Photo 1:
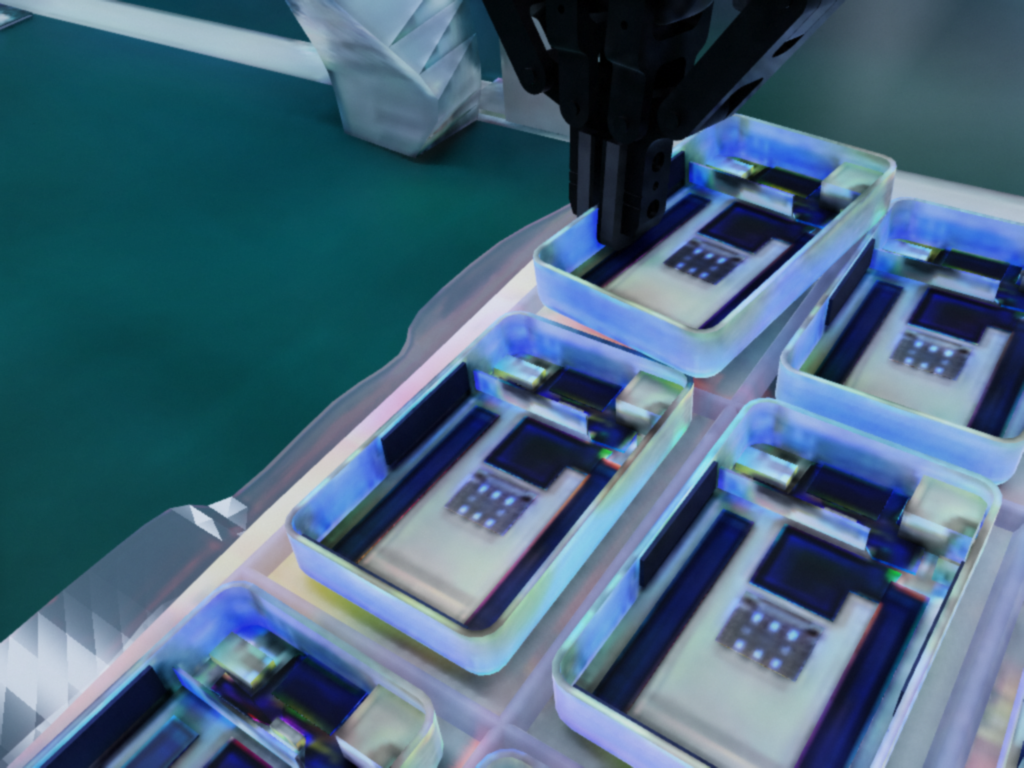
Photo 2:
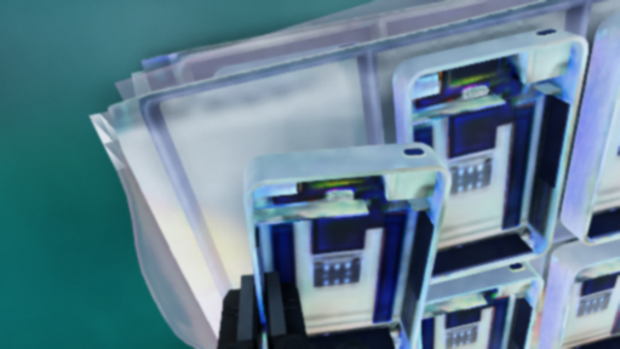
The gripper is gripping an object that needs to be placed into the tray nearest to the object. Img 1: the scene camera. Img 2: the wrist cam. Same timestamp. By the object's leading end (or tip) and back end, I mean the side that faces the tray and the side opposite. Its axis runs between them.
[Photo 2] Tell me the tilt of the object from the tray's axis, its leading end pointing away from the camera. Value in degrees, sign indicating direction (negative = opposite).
-2.4
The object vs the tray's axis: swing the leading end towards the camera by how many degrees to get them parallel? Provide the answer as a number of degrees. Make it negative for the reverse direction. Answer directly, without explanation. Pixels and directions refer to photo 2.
-2.4
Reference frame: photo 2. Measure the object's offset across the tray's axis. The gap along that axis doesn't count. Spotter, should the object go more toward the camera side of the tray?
Yes
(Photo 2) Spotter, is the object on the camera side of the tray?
No
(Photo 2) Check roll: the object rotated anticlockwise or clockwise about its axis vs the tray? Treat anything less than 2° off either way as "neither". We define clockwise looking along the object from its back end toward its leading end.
clockwise
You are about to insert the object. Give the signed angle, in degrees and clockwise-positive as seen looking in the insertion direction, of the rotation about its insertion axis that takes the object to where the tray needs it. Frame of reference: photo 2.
-9.0°
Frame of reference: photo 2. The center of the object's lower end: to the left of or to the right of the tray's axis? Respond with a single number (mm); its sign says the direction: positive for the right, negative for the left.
14.2
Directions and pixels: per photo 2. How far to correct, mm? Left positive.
14.2 mm
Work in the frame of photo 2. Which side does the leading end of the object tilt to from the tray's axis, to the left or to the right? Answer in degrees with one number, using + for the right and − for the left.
1.4
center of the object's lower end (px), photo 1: (717, 256)
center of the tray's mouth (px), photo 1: (697, 263)
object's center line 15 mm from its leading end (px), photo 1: (717, 217)
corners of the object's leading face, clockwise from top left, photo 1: (533, 304), (724, 157), (893, 210), (706, 387)
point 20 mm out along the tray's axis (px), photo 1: (700, 215)
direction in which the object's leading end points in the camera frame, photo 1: [0.13, 0.73, 0.67]
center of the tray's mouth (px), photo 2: (290, 207)
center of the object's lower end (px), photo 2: (336, 255)
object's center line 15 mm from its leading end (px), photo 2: (343, 282)
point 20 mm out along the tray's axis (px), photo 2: (296, 236)
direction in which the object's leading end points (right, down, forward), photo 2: [-0.13, -0.54, 0.83]
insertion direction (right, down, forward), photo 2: [-0.15, -0.50, 0.85]
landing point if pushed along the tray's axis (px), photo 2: (328, 229)
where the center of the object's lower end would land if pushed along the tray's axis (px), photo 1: (713, 300)
